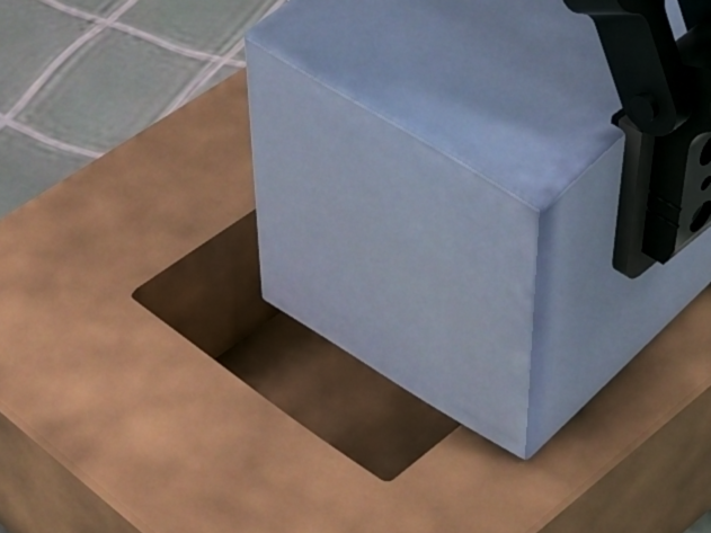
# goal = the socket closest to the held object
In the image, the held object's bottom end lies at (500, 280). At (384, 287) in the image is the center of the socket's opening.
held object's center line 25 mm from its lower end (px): (502, 192)
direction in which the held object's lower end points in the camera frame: [0.06, 0.68, 0.73]
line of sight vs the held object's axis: 44°
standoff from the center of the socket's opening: 1.1 mm
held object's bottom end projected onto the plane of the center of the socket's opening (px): (500, 284)
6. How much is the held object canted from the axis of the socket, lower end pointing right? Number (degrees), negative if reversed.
1
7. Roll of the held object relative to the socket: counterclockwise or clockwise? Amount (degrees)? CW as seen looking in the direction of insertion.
3° counterclockwise
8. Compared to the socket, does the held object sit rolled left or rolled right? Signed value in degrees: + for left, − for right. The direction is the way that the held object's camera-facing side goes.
-3
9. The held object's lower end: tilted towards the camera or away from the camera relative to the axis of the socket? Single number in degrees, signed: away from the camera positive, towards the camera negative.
1
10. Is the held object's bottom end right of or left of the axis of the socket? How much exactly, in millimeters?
24.0 mm right
